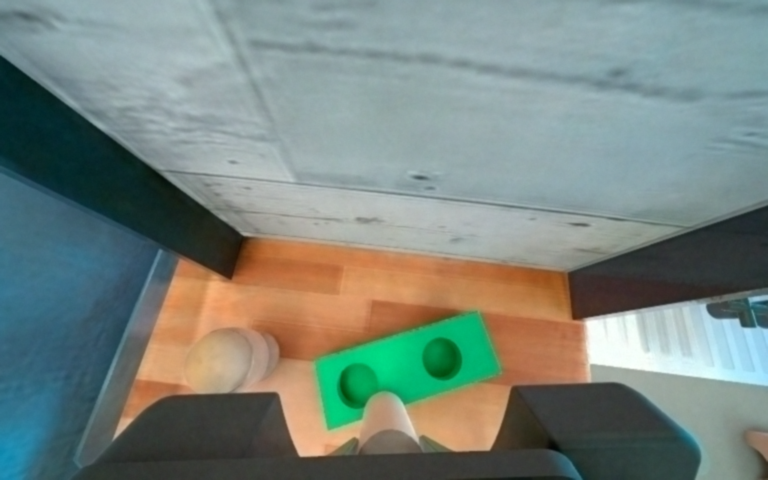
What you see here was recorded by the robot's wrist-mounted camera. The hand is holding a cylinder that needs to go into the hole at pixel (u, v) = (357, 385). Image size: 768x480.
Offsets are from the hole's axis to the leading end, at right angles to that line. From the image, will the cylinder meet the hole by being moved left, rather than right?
Yes

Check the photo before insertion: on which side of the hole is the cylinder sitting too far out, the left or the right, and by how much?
The right, 20 mm

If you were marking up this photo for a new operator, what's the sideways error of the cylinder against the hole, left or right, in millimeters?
Right, 20 mm

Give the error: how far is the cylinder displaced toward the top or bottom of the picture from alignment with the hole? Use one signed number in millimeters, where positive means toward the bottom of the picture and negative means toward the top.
+18 mm

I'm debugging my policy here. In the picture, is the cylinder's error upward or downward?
Downward

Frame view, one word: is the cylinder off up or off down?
down
